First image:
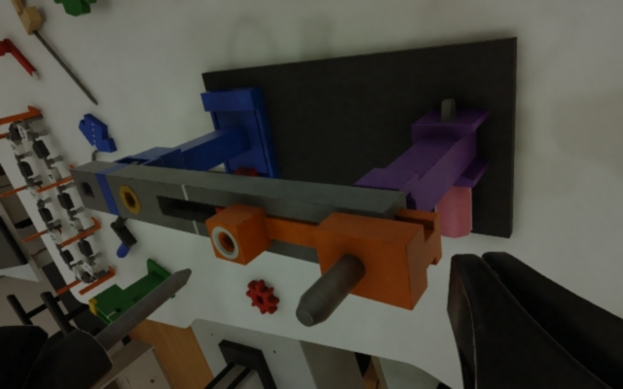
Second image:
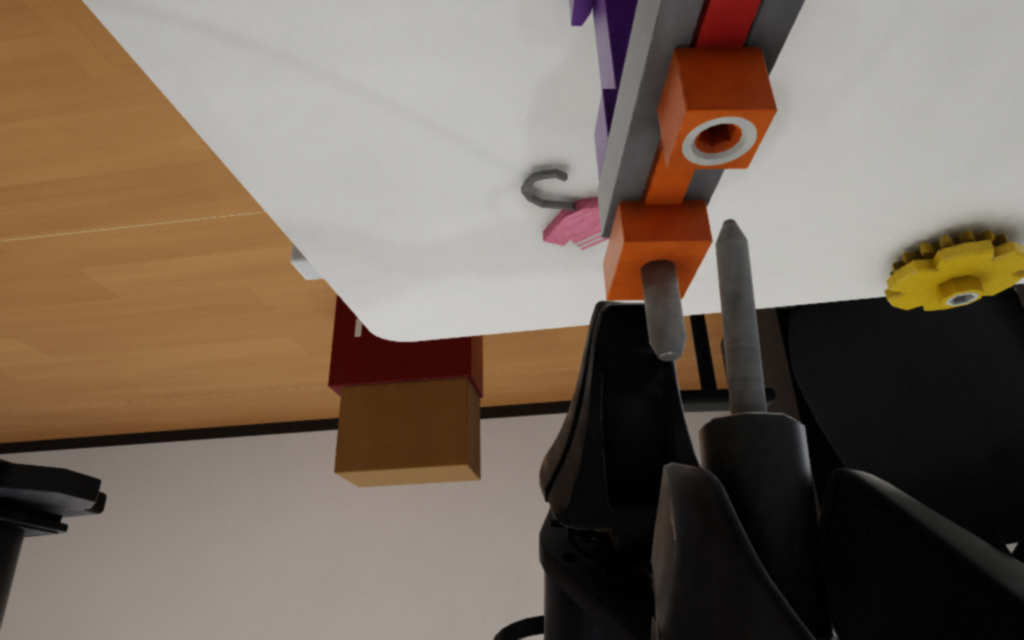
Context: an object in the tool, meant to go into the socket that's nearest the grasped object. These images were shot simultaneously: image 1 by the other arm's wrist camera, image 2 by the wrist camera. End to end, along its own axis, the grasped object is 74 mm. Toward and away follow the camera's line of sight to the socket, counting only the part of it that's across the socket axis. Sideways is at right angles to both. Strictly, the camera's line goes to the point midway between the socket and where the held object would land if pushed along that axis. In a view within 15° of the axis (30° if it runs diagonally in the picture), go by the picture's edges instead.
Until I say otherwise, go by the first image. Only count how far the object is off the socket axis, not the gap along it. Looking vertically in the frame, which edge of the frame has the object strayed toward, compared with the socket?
The bottom edge
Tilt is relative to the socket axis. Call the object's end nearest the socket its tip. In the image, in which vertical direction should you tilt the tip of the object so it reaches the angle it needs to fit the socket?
Down
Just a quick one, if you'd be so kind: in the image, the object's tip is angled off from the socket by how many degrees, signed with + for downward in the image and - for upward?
-5°
